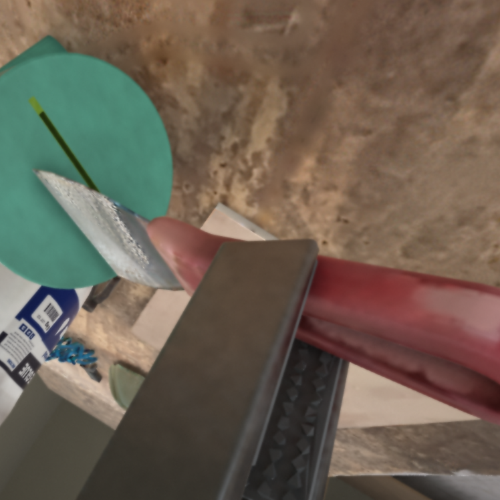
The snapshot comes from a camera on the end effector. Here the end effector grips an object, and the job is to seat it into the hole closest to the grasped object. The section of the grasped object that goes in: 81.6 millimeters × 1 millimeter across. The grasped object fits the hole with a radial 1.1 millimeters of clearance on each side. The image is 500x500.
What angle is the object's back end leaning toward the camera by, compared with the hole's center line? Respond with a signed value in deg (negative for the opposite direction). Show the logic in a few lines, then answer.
Leading end at [79, 227]
50 mm back along its center line: [125, 241]
If it were straight, that would be at [130, 244]
The difference has a component of 5.3 px toward the camera
At about 1.74 px/mm, that's 5.3 / 1.74 = 3.0 mm
Its back end leans asin(3.0 / 50) = 3° that way, so its leading end points away from the camera
=> 3
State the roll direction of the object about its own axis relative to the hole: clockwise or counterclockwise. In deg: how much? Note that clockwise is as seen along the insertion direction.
0°
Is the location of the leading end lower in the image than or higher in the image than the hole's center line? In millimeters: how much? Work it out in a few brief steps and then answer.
Leading end at [79, 227], hole at [86, 178]
Gap along the axis ≈ 3.7 mm
Pushed straight in, it lands at [76, 226]
Its miss has a component of 48.9 px down in the image
Scale that way ≈ 1.75 px/mm
Offset = 48.9 / 1.75 = 27.9 mm
=> Lower, 27.9 mm
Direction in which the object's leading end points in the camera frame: [-0.59, -0.17, 0.79]
